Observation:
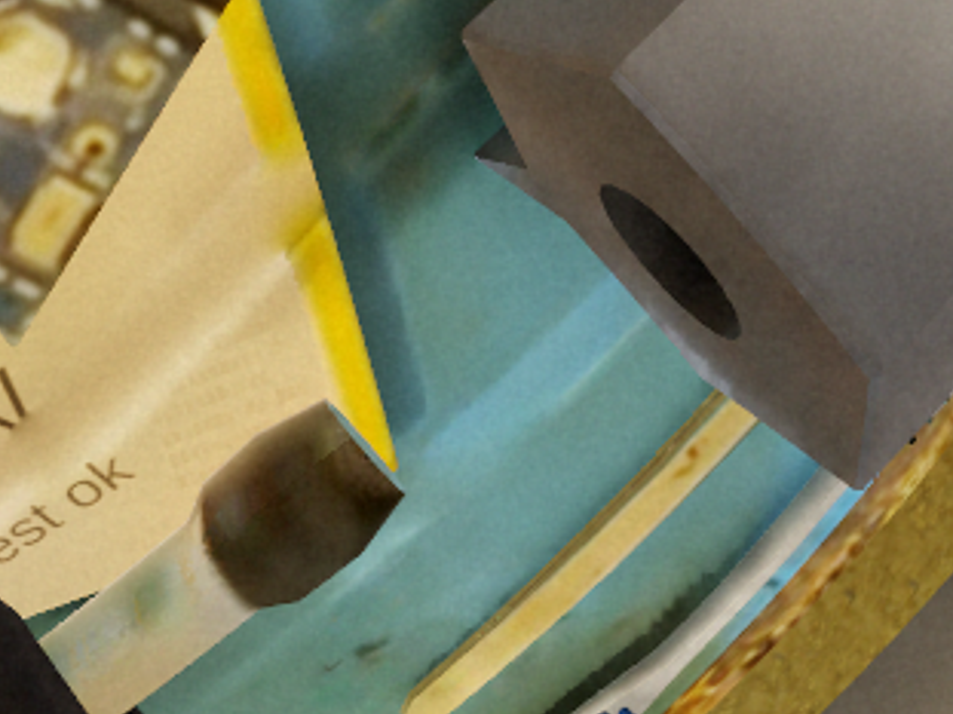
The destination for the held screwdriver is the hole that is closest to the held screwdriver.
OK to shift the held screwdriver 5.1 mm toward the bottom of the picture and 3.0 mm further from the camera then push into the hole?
Yes. It's already straight, so go ahead.

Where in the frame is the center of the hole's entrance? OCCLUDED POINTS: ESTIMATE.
(669, 263)

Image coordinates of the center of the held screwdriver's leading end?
(365, 445)

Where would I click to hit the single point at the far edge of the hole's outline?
(651, 276)

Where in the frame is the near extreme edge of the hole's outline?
(690, 247)

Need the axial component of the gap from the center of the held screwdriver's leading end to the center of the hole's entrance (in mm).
25.5 mm

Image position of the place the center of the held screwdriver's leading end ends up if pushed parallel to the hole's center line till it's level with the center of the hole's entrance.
(629, 204)

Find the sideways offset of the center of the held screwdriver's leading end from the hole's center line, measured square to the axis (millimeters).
5.9 mm
